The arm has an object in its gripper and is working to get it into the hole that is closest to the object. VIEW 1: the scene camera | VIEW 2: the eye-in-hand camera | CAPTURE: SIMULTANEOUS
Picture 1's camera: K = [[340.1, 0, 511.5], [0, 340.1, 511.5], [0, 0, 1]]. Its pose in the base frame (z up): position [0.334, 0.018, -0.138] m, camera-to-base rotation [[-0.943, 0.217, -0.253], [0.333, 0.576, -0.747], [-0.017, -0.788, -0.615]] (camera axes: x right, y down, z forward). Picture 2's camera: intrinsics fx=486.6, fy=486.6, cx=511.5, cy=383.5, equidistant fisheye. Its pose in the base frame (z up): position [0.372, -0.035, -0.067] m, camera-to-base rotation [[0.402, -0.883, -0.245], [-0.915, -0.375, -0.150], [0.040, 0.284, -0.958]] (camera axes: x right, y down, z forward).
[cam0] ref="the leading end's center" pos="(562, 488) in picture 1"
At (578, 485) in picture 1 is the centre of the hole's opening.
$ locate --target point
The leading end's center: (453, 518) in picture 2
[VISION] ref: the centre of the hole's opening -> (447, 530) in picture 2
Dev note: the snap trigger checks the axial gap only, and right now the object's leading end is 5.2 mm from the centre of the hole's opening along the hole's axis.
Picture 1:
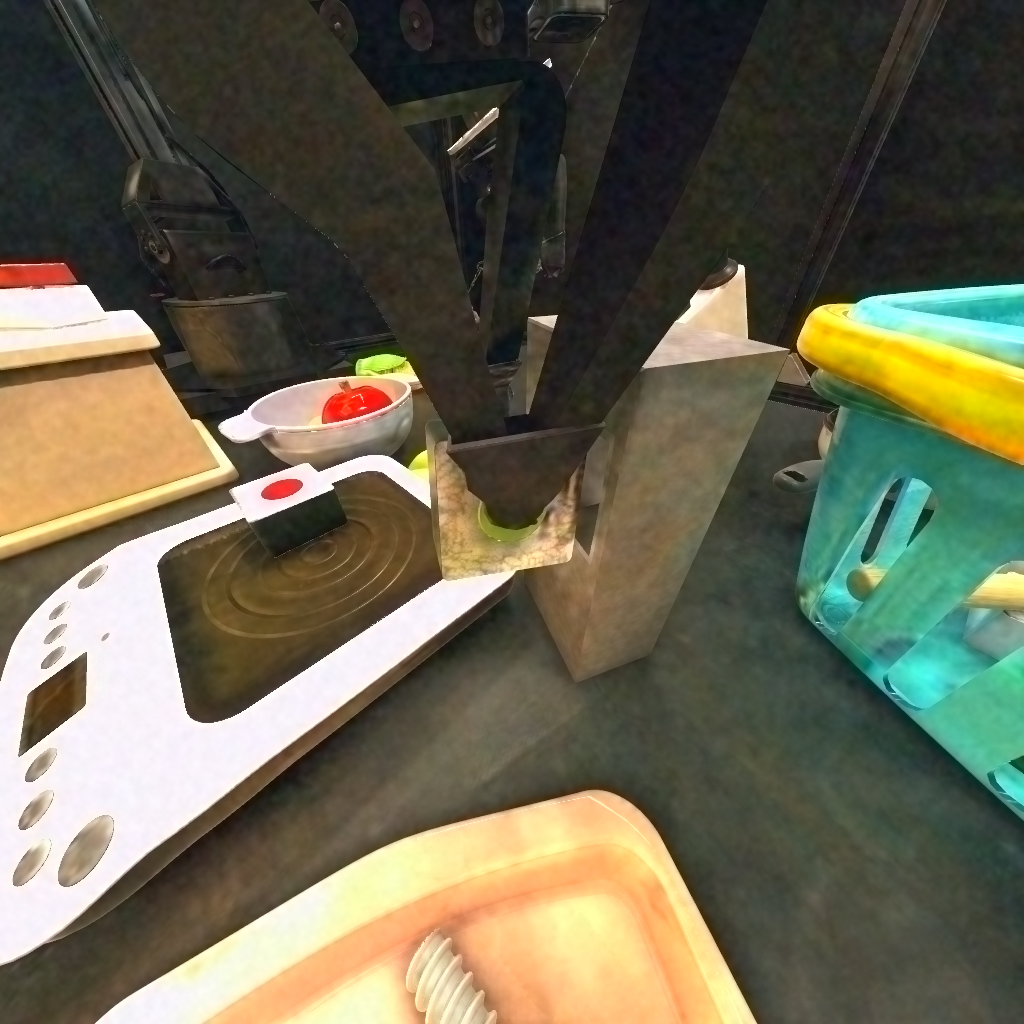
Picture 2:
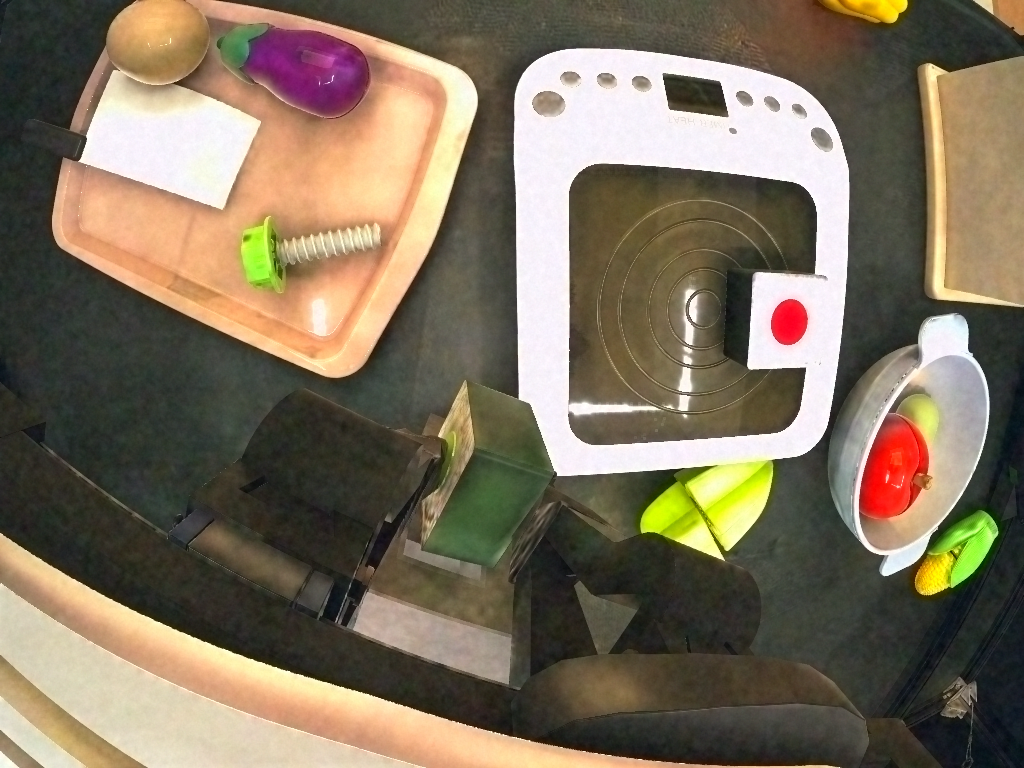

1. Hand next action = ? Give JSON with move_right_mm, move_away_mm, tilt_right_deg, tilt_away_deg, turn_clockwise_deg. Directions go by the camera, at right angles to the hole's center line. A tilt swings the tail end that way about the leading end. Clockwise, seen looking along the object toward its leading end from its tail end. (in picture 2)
{"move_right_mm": 0.0, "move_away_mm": 0.1, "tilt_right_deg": -3, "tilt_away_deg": 6, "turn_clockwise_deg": 10}
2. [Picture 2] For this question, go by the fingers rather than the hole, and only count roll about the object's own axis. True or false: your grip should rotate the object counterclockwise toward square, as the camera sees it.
False
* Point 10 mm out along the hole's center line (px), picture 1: (547, 492)
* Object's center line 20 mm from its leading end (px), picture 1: (496, 494)
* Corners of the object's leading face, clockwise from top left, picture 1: (553, 416), (590, 435), (571, 561), (542, 526)
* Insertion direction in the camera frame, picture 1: [0.94, -0.22, 0.25]
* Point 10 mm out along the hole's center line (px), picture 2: (459, 505)
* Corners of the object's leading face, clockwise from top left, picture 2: (420, 471), (480, 489), (492, 570), (419, 553)
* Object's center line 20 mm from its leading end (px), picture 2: (480, 469)
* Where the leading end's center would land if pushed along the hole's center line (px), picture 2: (447, 531)
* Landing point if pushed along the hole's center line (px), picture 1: (578, 485)
